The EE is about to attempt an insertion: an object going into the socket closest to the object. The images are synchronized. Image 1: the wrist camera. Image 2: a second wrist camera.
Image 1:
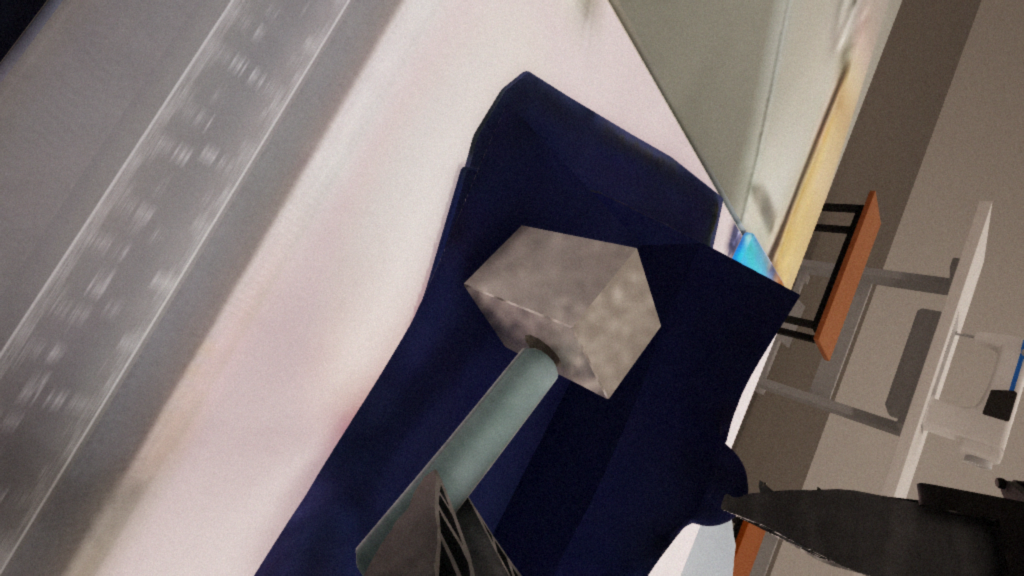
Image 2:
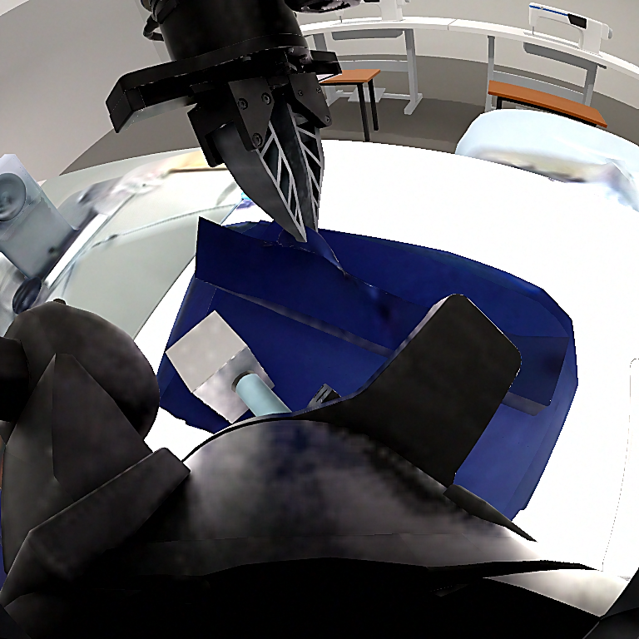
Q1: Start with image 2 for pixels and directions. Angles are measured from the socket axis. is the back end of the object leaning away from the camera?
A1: no
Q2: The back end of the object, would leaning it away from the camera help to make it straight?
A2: Yes
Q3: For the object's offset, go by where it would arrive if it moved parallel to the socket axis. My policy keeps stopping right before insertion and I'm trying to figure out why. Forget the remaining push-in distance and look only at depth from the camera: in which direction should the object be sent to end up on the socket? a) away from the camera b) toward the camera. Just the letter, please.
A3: a
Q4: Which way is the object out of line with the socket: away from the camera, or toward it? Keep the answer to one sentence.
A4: It is out of line toward the camera.
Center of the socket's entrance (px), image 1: (542, 350)
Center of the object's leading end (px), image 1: (543, 358)
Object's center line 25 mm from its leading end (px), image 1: (504, 408)
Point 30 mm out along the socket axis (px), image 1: (494, 409)
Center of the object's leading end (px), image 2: (245, 381)
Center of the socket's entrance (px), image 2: (243, 381)
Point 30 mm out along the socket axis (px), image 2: (271, 413)
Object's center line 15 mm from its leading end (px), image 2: (258, 397)
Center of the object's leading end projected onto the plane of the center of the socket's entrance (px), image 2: (243, 379)
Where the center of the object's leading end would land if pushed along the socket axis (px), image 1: (547, 354)
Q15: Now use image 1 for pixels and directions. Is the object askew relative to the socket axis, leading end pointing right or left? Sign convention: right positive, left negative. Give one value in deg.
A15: -1
